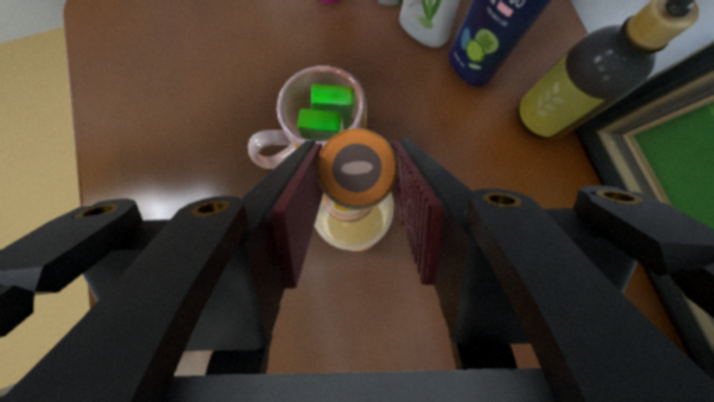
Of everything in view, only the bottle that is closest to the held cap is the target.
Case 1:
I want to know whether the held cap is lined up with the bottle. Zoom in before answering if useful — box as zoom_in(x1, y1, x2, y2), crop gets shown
zoom_in(290, 130, 430, 270)
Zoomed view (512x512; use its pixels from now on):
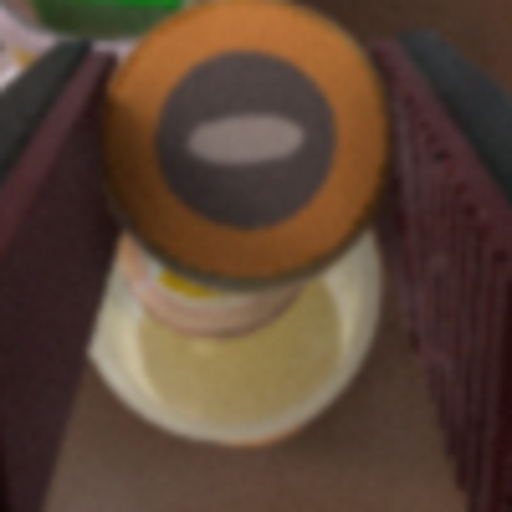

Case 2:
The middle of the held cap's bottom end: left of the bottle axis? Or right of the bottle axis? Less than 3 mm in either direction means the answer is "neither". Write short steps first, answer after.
Bottom at (247, 160), bottle at (214, 233)
Gap along the axis ≈ 51.5 mm
Pushed straight on, it lands at (254, 249)
Its miss has a component of 39.9 px right
Scale that way ≈ 5.89 px/mm
Offset = 39.9 / 5.89 = 6.8 mm
Answer: right

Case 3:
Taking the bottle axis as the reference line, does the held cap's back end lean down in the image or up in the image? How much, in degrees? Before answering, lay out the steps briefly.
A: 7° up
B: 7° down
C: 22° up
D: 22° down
Bottom at (247, 160)
10 mm back along its center line: (246, 145)
If it were straight, that would be at (245, 134)
The difference has a component of 11.4 px down in the image
At about 8.77 px/mm, that's 11.4 / 8.77 = 1.3 mm
Its back end leans asin(1.3 / 10) = 7° that way, so its bottom points up in the image
Answer: B

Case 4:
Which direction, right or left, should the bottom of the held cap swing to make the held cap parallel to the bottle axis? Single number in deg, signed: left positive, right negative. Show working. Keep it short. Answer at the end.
Bottom at (247, 160)
10 mm back along its center line: (246, 145)
If it were straight, that would be at (245, 134)
The difference has a component of 1.1 px right
At about 9.15 px/mm, that's 1.1 / 9.15 = 0.1 mm
Its back end leans asin(0.1 / 10) = 1° that way, so its bottom points left
Answer: -1

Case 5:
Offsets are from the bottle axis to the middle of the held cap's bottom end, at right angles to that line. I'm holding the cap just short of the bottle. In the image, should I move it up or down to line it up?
up

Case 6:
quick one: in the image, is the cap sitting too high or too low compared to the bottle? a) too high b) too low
b
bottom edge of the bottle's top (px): (213, 331)
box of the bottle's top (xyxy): [117, 140, 312, 331]
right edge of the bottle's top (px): (312, 233)
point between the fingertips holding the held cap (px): (246, 133)
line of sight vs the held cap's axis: 9°
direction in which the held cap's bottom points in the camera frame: [0.01, 0.06, 1.00]
